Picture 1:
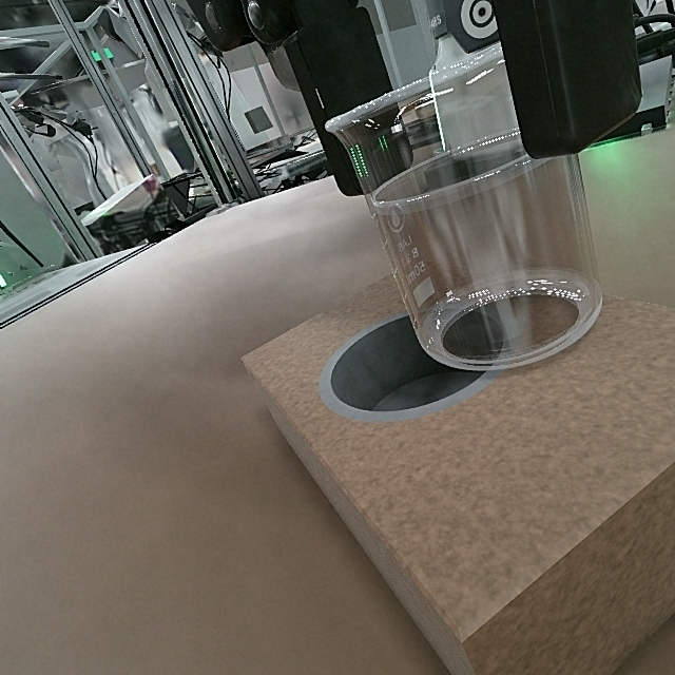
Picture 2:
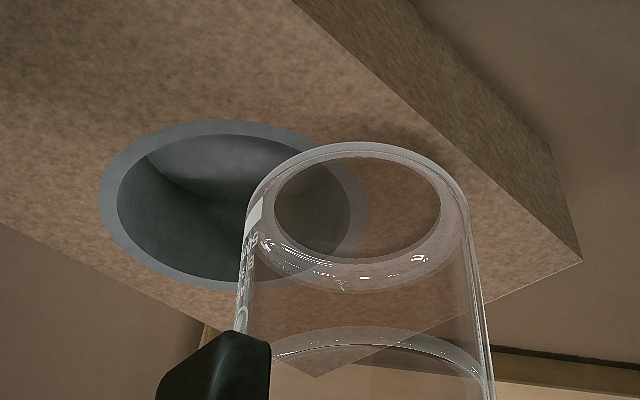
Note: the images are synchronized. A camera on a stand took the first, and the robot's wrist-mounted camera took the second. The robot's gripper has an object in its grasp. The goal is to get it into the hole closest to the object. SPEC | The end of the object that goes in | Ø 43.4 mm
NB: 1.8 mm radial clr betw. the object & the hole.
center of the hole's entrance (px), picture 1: (412, 353)
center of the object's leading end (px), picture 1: (507, 327)
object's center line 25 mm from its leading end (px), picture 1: (481, 236)
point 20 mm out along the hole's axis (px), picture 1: (388, 288)
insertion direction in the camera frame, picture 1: [0.36, 0.83, 0.42]
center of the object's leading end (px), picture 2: (357, 208)
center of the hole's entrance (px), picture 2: (234, 217)
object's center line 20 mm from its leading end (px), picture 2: (358, 292)
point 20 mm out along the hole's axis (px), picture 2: (227, 300)
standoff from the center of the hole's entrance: 0.8 mm
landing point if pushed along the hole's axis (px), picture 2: (357, 205)
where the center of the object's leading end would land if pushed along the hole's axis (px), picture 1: (507, 330)
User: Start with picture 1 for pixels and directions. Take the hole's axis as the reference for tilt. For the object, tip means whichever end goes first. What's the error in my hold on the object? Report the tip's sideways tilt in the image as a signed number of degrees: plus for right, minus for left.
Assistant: 2°
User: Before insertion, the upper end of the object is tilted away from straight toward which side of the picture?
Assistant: Left
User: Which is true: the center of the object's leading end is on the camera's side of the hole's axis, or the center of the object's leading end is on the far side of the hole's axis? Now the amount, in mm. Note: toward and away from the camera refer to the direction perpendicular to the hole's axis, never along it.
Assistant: 1.6 mm to the camera's side
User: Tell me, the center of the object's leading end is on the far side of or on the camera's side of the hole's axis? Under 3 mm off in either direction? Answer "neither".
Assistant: neither
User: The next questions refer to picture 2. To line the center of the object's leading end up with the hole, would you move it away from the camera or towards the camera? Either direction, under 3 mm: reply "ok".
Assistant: away
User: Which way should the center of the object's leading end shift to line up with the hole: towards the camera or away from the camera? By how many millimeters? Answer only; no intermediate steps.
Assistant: 4.2 mm away
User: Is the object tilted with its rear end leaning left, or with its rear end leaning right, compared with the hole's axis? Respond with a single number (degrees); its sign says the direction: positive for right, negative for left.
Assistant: -2
